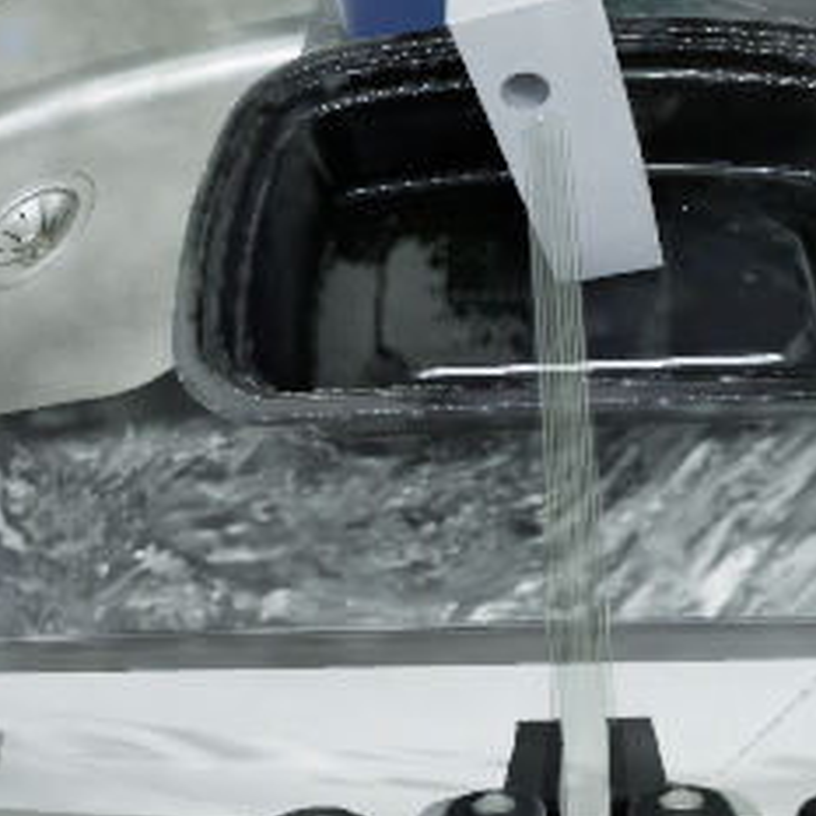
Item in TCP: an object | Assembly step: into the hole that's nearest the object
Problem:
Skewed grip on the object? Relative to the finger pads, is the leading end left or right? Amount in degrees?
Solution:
left, 1°

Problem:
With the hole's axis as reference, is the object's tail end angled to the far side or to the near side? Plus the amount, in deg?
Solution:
near side, 1°

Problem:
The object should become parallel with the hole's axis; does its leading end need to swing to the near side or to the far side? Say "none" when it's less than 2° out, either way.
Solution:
none

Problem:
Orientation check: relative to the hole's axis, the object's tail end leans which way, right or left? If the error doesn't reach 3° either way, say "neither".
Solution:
neither
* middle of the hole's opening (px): (525, 91)
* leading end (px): (545, 128)
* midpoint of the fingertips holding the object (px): (587, 776)
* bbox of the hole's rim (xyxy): [499, 72, 550, 110]
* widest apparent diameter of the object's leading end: 44 px
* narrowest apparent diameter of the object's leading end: 32 px
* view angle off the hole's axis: 37°
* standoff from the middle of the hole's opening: 14 mm
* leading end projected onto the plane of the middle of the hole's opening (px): (542, 95)
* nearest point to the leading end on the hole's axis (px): (527, 123)
